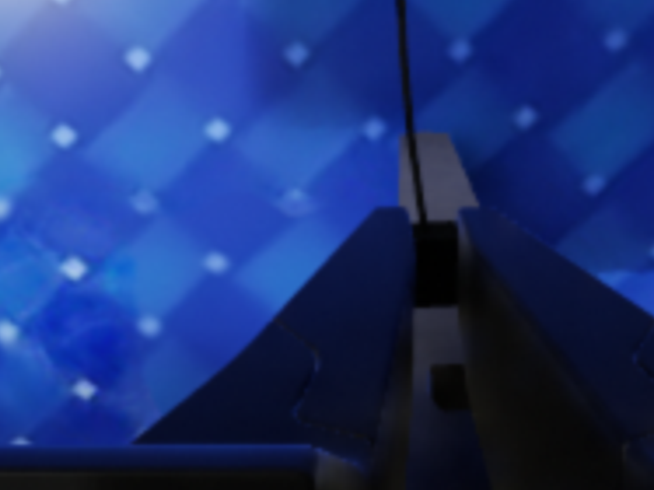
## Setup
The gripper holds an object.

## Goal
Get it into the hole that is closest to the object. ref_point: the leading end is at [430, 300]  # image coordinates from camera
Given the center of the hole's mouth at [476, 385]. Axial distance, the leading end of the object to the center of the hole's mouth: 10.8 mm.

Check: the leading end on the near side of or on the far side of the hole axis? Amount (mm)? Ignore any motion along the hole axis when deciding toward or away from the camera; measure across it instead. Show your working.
Leading end at [430, 300], hole at [476, 385]
Gap along the axis ≈ 10.8 mm
Pushed straight in, it lands at [433, 371]
Its miss has a component of 13.2 px to the far side
Scale that way ≈ 5.34 px/mm
Offset = 13.2 / 5.34 = 2.5 mm
Answer: far side, 2.5 mm
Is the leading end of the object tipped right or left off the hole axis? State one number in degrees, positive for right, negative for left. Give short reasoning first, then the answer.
Leading end at [430, 300]
30 mm back along its center line: [439, 90]
If it were straight, that would be at [422, 73]
The difference has a component of 17.7 px right
At about 9.13 px/mm, that's 17.7 / 9.13 = 1.9 mm
Its rear end leans asin(1.9 / 30) = 4° that way, so its leading end points left
Answer: -4
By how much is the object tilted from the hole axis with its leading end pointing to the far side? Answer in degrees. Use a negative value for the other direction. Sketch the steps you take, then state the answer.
If it were straight, the object would be seen about 55° from end-on
It's seen about 47° from end-on
Its rear end leans 55 - 47 = 8° to the near side, so its leading end points to the far side
Answer: 8
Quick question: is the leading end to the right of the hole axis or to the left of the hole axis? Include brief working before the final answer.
Leading end at [430, 300], hole at [476, 385]
Gap along the axis ≈ 10.8 mm
Pushed straight in, it lands at [433, 371]
Its miss has a component of 42.6 px left
Scale that way ≈ 7.96 px/mm
Offset = 42.6 / 7.96 = 5.4 mm
Answer: left
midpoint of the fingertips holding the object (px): [422, 248]
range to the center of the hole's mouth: 11.7 cm
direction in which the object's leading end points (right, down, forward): [0.02, 0.88, 0.48]
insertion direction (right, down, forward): [0.07, 0.94, 0.34]
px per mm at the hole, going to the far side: 5.5
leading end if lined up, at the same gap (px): [475, 312]
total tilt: 9°
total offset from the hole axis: 5.9 mm
